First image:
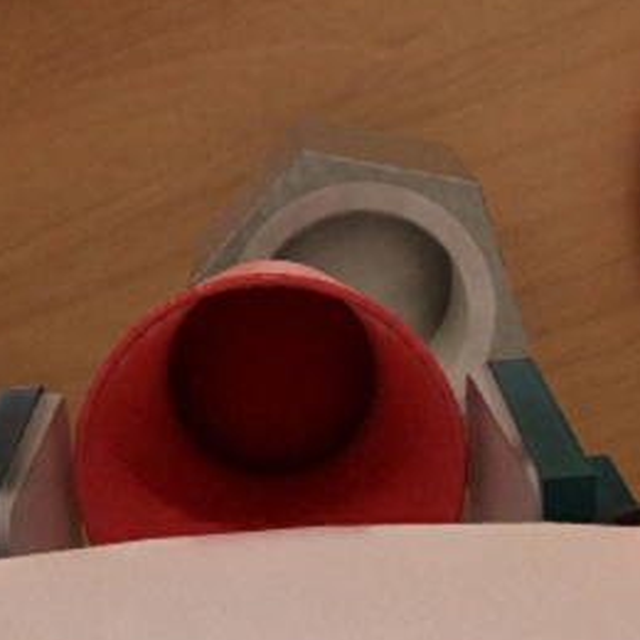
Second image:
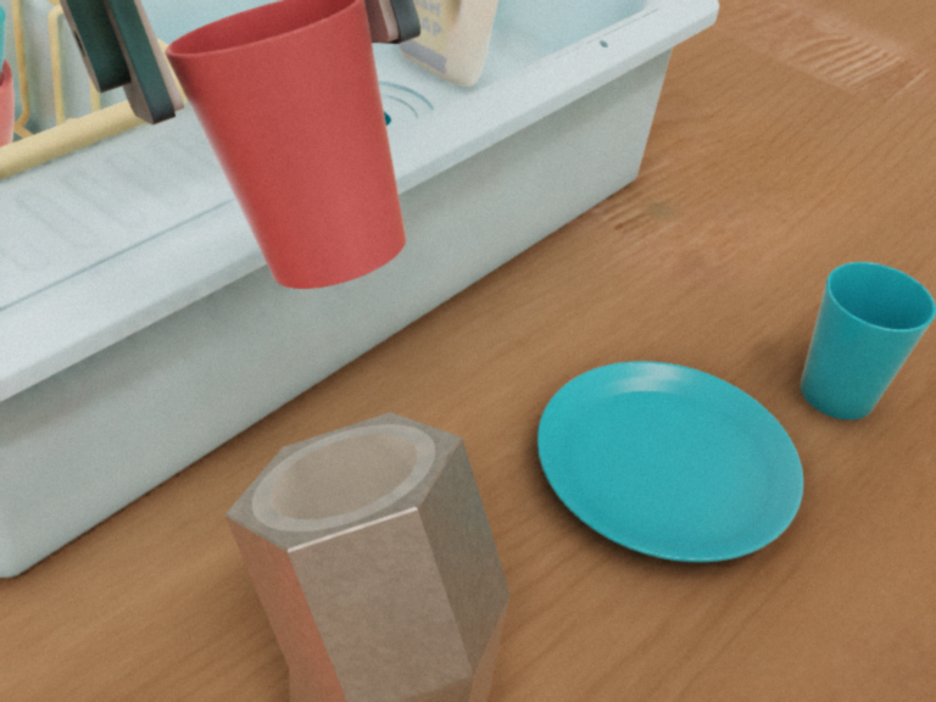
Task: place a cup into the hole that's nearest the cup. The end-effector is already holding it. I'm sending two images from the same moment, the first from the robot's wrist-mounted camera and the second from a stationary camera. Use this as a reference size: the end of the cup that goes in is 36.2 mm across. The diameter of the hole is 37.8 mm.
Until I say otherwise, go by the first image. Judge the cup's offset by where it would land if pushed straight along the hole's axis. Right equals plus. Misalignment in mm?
-15.3 mm

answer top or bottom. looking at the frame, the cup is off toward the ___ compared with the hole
top

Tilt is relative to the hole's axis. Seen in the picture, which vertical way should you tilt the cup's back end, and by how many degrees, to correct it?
Down, 5°

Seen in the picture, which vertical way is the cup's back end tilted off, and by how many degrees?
Up, 5°

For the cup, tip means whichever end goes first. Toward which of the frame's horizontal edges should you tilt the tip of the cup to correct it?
Toward the top edge
